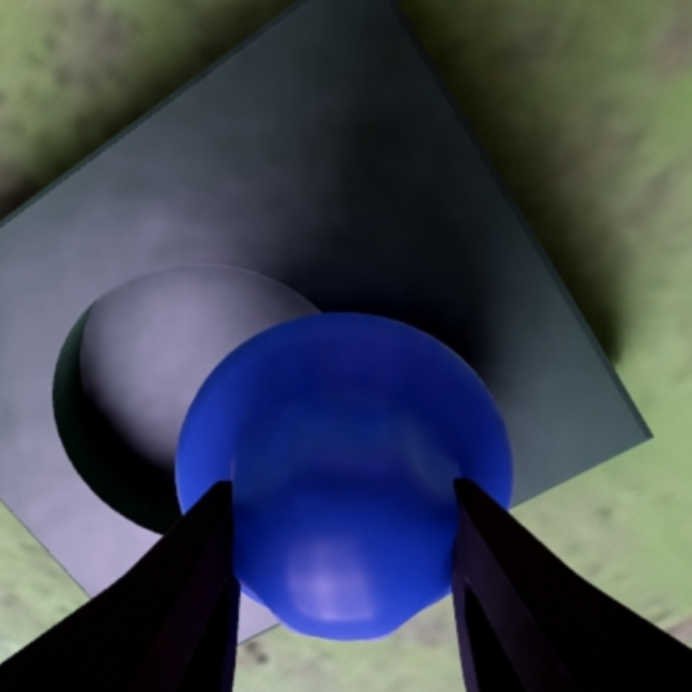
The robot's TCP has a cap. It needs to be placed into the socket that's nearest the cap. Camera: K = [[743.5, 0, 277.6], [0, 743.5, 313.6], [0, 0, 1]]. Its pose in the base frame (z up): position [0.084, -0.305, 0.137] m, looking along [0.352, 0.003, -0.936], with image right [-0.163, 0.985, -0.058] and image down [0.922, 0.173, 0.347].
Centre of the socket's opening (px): [207, 414]
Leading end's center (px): [341, 471]
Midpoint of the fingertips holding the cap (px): [342, 511]
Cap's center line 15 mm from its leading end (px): [342, 517]
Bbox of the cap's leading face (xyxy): [178, 312, 509, 613]
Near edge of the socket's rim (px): [222, 264]
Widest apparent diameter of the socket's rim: 315 px
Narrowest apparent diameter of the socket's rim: 277 px
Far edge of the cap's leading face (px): [318, 612]
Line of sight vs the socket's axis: 29°
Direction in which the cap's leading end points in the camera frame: [0.08, -0.25, 0.96]
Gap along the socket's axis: 15.7 mm
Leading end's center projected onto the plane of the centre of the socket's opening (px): [339, 426]
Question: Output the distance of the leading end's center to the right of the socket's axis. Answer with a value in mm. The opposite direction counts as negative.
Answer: 25.2
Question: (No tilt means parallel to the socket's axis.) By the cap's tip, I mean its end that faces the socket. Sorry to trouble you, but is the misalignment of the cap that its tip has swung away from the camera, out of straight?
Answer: Yes
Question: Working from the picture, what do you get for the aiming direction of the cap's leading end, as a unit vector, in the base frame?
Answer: [0.09, 0.03, -1.00]
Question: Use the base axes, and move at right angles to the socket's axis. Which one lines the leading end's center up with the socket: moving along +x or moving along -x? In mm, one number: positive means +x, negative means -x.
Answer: 2.3
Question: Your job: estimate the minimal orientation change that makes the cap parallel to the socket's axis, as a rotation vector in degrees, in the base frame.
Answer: [-2, 5, 0]
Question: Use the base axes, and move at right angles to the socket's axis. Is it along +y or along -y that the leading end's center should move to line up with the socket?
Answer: -y
